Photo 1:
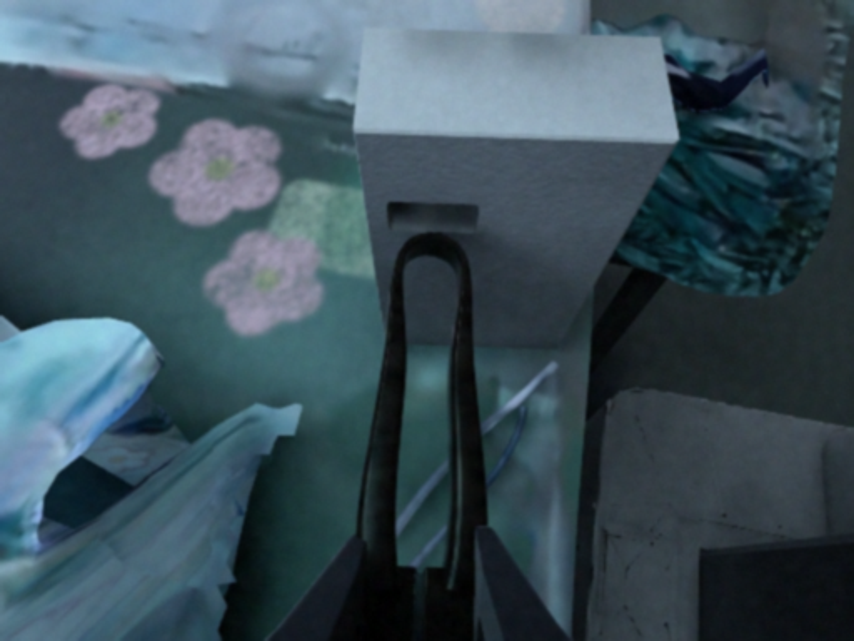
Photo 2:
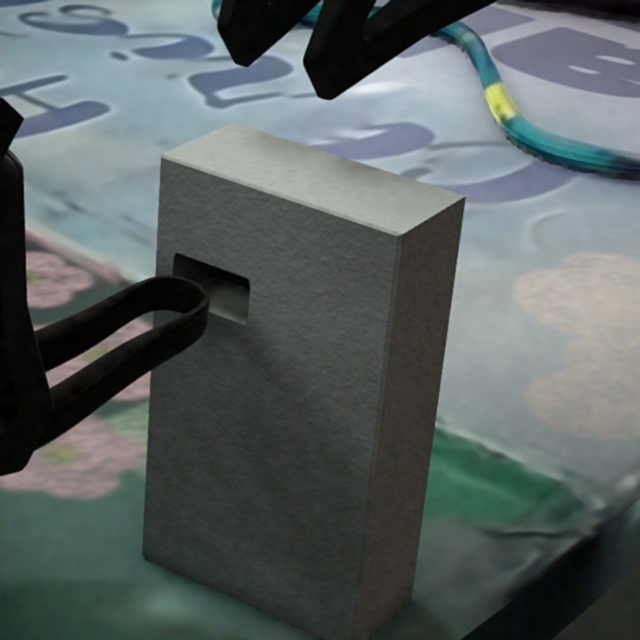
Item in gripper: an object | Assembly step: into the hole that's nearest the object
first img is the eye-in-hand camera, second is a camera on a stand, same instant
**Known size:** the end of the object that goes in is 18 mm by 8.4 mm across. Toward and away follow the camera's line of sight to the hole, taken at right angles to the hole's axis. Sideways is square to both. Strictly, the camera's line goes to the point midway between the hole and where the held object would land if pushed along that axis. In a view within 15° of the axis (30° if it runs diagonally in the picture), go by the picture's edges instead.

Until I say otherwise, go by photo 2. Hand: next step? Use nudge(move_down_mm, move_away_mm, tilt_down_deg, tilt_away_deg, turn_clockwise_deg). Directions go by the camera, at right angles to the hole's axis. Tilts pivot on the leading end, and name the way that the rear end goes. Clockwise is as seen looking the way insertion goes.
nudge(0.1, 0.2, 0, 0, -6)
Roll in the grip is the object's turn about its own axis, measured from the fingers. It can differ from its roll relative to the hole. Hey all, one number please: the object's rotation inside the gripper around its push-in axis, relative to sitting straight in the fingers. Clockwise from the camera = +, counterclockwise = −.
7°
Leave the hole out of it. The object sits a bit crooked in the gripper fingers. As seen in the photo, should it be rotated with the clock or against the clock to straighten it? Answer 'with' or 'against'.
against
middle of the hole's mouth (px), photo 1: (432, 218)
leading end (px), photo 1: (432, 241)
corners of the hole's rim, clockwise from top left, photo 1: (386, 201), (480, 204), (475, 233), (388, 230)
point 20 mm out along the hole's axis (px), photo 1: (429, 293)
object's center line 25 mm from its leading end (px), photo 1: (428, 341)
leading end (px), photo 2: (193, 297)
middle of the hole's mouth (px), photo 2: (210, 288)
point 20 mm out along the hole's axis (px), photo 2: (156, 318)
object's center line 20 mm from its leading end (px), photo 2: (138, 328)
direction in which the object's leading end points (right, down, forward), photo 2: [0.53, -0.34, 0.77]
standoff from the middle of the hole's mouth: 6.5 mm
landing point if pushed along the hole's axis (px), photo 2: (210, 287)
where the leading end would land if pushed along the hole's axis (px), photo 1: (432, 217)
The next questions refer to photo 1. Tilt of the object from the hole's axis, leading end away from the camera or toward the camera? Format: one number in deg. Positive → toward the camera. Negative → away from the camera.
0
